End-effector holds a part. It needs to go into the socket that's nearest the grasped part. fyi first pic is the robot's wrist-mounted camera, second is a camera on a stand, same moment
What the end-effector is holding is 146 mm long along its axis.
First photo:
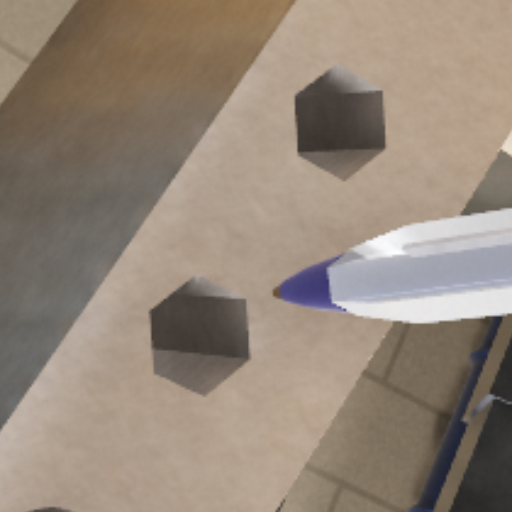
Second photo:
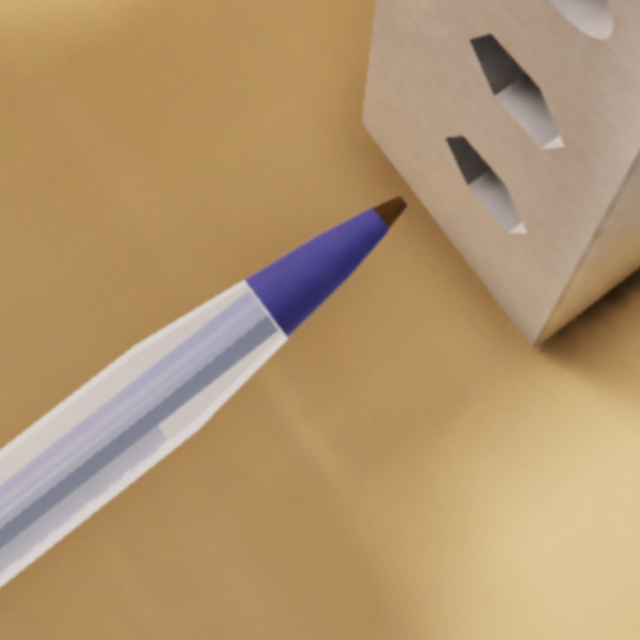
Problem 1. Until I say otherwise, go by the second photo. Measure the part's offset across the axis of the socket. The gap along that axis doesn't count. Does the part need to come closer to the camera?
Yes.
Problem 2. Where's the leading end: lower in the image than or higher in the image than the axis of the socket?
Lower
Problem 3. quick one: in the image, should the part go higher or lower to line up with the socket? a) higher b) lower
a
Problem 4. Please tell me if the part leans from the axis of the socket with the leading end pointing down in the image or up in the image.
Up
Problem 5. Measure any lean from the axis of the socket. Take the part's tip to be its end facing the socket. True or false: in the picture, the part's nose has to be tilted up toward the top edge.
False
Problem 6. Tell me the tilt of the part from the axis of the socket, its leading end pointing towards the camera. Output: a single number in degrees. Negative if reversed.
5
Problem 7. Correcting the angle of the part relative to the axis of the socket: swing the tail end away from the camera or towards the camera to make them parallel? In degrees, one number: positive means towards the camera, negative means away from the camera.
5
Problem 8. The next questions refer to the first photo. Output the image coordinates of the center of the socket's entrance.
(200, 335)
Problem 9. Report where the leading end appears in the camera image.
(276, 292)
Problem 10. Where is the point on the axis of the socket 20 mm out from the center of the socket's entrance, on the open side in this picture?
(306, 345)
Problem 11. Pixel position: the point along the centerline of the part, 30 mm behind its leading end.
(468, 267)
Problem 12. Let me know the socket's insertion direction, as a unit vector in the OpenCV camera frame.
[-0.62, 0.01, 0.78]
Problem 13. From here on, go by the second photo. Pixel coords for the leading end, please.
(405, 199)
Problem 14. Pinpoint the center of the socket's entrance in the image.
(516, 92)
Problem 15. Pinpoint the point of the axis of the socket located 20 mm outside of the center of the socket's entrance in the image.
(297, 248)
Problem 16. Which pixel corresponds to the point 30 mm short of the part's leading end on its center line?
(73, 459)
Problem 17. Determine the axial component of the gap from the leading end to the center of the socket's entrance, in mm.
10.6 mm
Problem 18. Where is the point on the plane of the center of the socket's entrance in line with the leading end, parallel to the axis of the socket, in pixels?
(516, 119)
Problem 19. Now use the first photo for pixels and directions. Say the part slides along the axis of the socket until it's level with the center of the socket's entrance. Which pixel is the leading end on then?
(221, 289)
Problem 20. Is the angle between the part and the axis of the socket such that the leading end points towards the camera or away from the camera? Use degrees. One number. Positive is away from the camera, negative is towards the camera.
-2
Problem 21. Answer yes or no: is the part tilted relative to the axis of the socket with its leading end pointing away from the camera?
No
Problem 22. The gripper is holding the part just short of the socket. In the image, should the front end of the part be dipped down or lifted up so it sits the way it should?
up
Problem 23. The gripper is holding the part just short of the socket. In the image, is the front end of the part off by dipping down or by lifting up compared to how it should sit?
down
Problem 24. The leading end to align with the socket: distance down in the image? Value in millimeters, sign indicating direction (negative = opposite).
4.4
